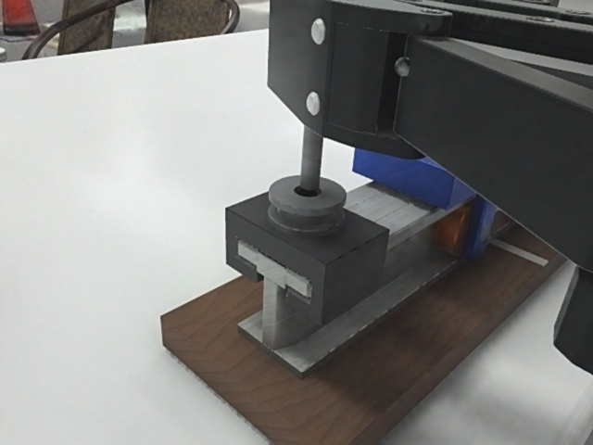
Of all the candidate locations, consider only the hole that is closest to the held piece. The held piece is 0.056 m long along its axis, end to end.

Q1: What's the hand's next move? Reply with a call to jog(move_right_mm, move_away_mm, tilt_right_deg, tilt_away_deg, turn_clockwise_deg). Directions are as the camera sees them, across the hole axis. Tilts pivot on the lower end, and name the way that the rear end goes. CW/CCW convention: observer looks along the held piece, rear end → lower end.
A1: jog(-0.4, 0.3, 0, 0, 0)
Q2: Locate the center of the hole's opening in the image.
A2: [307, 190]
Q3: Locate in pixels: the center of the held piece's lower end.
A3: [309, 188]
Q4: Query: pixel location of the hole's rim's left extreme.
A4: [295, 190]
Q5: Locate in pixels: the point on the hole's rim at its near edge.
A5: [307, 196]
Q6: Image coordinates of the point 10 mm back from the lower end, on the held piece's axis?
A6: [311, 157]
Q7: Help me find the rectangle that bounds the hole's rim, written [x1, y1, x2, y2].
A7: [296, 185, 319, 196]
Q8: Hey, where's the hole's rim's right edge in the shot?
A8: [319, 191]
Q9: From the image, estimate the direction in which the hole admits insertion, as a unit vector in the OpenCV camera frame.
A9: [-0.05, 0.87, 0.49]
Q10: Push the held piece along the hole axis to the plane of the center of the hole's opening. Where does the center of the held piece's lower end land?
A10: [309, 191]
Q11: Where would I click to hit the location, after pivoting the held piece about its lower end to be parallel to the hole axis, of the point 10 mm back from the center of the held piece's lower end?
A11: [311, 157]
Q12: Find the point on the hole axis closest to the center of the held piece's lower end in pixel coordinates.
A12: [308, 187]
